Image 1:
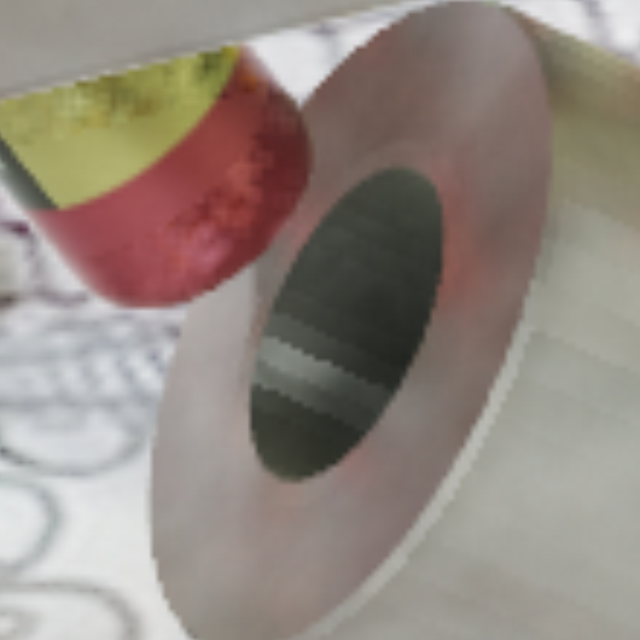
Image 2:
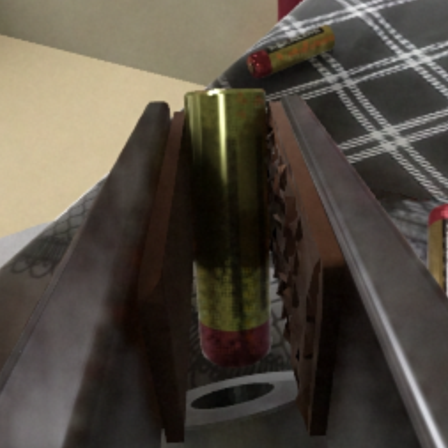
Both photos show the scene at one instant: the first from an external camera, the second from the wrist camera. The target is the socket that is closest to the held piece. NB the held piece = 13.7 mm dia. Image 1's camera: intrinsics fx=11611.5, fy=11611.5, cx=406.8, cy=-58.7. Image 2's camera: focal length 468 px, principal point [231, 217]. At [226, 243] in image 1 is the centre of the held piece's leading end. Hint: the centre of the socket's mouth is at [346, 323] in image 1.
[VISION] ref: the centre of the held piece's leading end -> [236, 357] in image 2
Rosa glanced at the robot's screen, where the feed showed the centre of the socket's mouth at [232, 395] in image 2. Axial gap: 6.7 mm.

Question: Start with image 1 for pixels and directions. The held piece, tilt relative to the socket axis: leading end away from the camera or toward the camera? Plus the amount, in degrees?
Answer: 4° away

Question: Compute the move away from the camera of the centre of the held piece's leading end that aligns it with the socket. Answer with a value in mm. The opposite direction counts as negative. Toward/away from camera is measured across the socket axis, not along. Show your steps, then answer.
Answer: Image 1: leading end at [226, 243], socket at [346, 323]
Image 2: leading end at [236, 357], socket at [232, 395]
Let g be the gap along the axis, d the offset away from image 1's camera, and s the offset downward in image 1
s ≈ -1.2 mm
In image 1 it looks 6.9 mm out along the axis: 0.89 g + 0.45 d = 6.9
In image 2 it looks 2.2 mm across the axis (right is positive): 0.9 d - 0.44 s = 2.2
Solving: g = 6.8 mm, d = 1.9 mm
Final answer: -1.9

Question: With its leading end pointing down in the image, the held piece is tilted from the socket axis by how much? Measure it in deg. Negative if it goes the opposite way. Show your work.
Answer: Leading end at [226, 243]
10 mm back along its center line: [111, 97]
If it were straight, that would be at [55, 166]
The difference has a component of 85.9 px up in the image
At about 20.83 px/mm, that's 85.9 / 20.83 = 4.1 mm
Its back end leans asin(4.1 / 10) = 24° that way, so its leading end points down in the image
Final answer: +24
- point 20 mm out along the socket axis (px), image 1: [3, 171]
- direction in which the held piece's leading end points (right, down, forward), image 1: [0.55, 0.71, 0.44]
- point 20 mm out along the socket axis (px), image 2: [211, 291]
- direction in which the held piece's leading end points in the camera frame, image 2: [0.04, 0.97, 0.25]
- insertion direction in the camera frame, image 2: [0.20, 0.97, -0.15]
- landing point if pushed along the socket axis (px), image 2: [243, 392]
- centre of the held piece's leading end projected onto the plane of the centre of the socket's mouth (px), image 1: [340, 293]

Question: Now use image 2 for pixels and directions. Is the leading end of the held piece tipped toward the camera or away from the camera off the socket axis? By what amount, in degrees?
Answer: 24° away
